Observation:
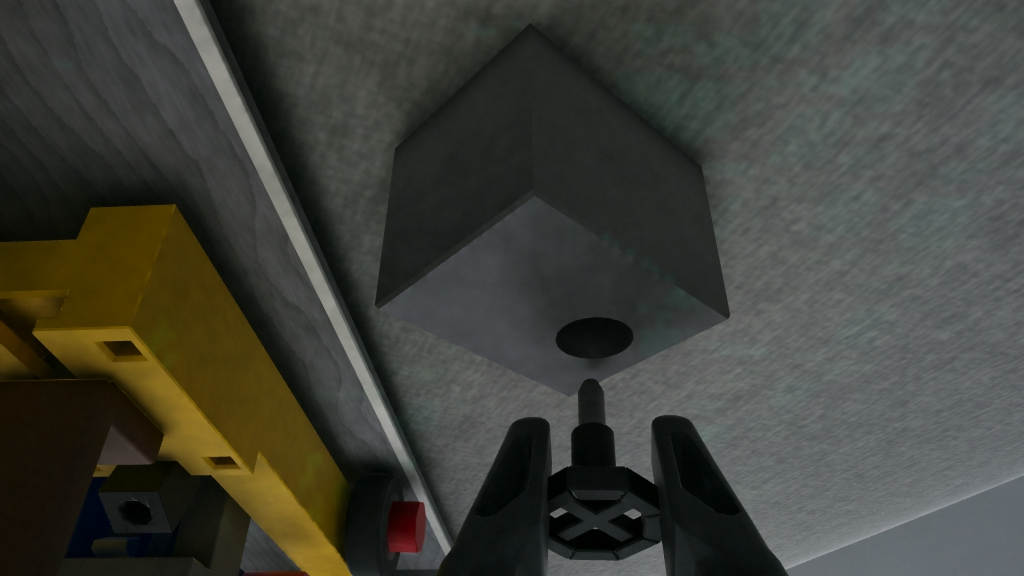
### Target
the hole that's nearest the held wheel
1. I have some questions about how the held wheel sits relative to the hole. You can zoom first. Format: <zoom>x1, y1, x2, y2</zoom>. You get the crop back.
<zoom>390, 266, 700, 576</zoom>
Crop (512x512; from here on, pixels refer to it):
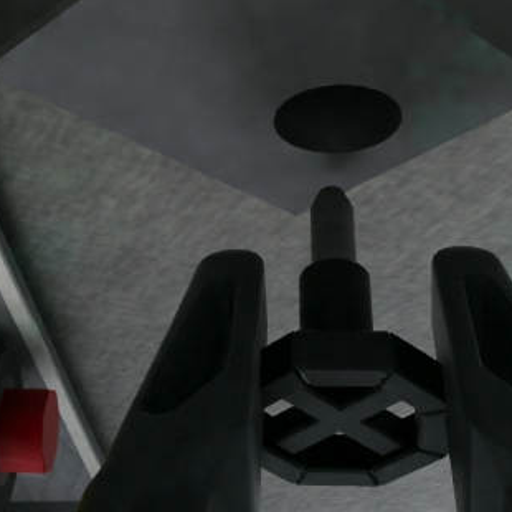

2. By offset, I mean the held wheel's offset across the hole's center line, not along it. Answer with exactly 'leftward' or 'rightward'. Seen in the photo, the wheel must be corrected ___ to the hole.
rightward

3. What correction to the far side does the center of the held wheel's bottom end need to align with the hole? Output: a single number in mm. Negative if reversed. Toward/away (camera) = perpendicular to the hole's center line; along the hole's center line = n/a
-10

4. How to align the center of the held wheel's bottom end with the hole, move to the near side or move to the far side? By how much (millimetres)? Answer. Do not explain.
near side, 10 mm

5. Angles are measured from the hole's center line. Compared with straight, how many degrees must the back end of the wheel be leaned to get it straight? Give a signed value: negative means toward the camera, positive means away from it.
+11.5°
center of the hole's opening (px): (337, 120)
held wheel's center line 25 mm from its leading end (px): (339, 403)
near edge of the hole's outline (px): (335, 84)
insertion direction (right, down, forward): [0.00, -0.81, 0.59]
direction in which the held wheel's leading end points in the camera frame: [0.04, -0.68, 0.73]
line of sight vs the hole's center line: 57.9°
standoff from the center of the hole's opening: 3 mm
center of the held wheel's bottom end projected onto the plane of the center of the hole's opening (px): (329, 170)
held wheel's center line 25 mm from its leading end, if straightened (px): (346, 427)
